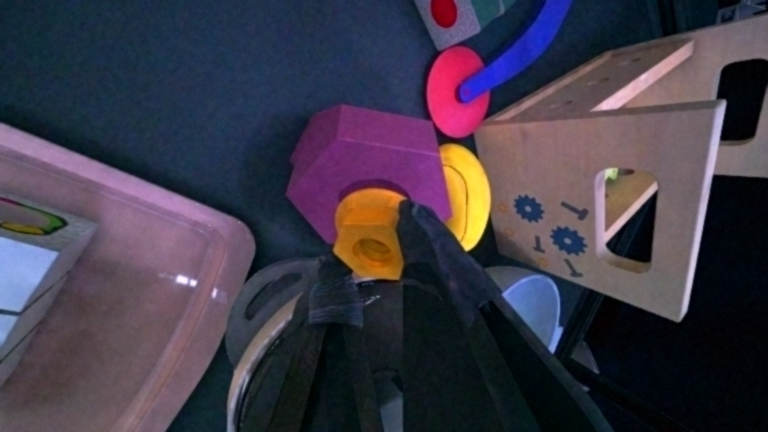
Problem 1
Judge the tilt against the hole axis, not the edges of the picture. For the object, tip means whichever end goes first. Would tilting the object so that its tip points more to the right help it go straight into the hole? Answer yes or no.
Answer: no
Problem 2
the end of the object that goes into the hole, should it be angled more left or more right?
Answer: left
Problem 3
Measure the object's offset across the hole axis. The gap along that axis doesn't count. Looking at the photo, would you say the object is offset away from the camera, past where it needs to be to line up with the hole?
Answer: No
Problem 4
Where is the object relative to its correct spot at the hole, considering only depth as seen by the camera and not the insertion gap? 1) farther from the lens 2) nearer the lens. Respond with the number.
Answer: 2
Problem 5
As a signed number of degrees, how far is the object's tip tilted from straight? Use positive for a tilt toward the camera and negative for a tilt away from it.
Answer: -10°
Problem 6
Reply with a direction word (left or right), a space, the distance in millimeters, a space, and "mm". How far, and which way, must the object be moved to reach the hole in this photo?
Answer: left 3.3 mm
